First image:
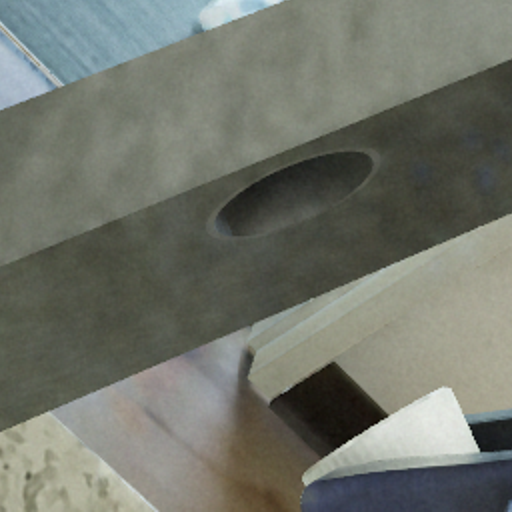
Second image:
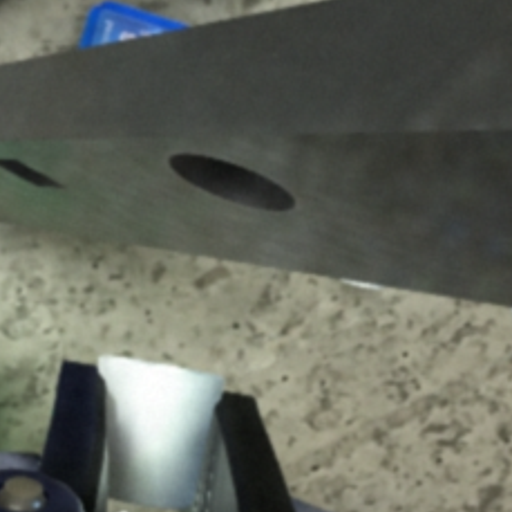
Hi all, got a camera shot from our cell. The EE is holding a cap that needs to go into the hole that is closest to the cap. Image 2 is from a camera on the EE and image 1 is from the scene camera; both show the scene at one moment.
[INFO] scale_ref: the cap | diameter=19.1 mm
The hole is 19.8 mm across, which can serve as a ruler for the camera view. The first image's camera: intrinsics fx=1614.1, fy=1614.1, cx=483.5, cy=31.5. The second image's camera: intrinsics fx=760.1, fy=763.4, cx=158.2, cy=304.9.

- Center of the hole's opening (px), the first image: (295,194)
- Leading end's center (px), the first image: (374,429)
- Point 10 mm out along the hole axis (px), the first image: (327,270)
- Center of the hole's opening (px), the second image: (231,183)
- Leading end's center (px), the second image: (162,366)
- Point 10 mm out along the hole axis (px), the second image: (207,246)
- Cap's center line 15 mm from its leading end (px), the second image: (144,468)
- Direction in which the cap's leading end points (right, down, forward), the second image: [0.18, -0.98, 0.11]
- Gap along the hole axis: 28 mm
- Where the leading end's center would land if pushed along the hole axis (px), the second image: (229,188)
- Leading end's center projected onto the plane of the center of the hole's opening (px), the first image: (280,206)
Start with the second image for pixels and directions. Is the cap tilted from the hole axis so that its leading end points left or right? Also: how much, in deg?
Left, 10°
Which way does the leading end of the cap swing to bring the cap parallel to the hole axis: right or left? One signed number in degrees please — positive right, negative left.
10
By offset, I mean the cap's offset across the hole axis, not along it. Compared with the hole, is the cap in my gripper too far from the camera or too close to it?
It's too far from the camera.
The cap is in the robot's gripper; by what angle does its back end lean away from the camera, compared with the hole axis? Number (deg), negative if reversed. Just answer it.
-1
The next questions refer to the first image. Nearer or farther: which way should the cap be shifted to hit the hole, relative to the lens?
Nearer
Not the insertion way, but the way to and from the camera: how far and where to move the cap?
2 mm closer to the camera
